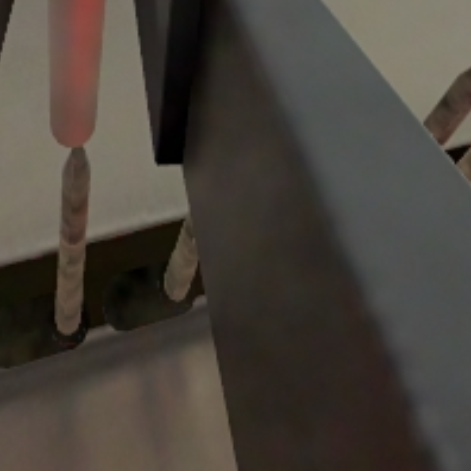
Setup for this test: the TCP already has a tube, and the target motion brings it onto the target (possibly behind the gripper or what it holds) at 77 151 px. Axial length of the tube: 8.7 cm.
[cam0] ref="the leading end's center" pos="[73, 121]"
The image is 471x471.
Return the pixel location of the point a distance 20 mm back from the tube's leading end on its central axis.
[74, 79]
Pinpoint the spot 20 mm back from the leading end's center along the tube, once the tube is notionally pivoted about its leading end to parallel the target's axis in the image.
[75, 76]
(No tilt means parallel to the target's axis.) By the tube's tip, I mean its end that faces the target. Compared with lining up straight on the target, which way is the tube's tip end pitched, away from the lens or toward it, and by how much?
Away from the lens, 1.5°
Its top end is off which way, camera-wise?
Toward the camera.
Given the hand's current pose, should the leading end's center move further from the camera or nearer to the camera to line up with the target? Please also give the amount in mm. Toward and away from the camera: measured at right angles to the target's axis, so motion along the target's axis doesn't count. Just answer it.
3.0 mm further
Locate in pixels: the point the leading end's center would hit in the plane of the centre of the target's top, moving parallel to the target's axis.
[71, 163]
